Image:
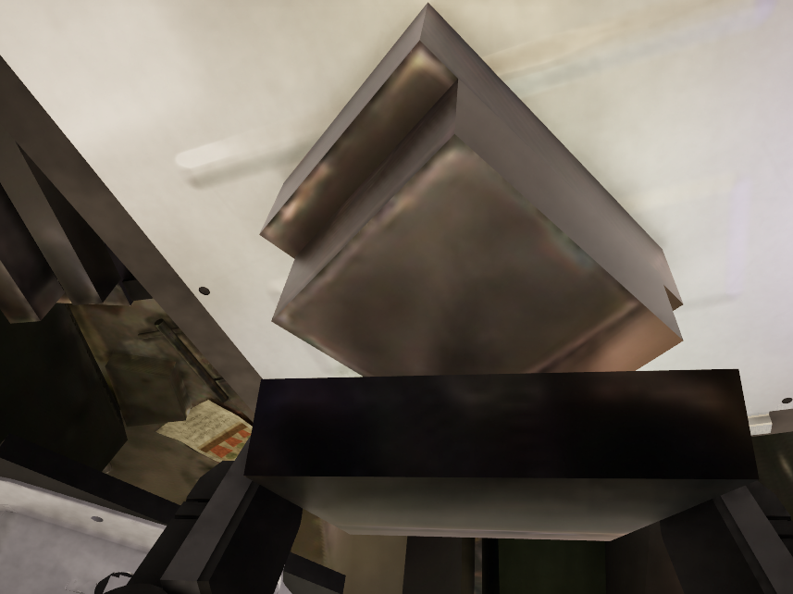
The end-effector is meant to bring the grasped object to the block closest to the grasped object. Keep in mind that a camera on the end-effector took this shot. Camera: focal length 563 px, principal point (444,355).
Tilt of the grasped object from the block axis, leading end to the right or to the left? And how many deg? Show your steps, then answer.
Leading end at (481,442)
10 mm back along its center line: (480,488)
If it were straight, that would be at (481,482)
The difference has a component of 0.8 px to the left
At about 4.81 px/mm, that's 0.8 / 4.81 = 0.2 mm
Its back end leans asin(0.2 / 10) = 1° that way, so its leading end points to the right
=> 1° right
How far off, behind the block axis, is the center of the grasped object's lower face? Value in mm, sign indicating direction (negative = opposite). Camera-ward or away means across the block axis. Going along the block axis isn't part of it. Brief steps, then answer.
Leading end at (481,442), block at (482,336)
Gap along the axis ≈ 40.1 mm
Pushed straight on, it lands at (480,318)
Its miss has a component of 18.6 px toward the viewer
Scale that way ≈ 2.68 px/mm
Offset = 18.6 / 2.68 = 6.9 mm
=> -6.9
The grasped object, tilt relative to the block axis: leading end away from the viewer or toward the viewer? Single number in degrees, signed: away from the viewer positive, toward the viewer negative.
-20
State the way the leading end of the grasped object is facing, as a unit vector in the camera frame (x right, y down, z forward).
[0.04, -0.92, 0.40]
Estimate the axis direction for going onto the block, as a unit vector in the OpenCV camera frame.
[0.04, -0.72, 0.69]
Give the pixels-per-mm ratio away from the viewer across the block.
2.6
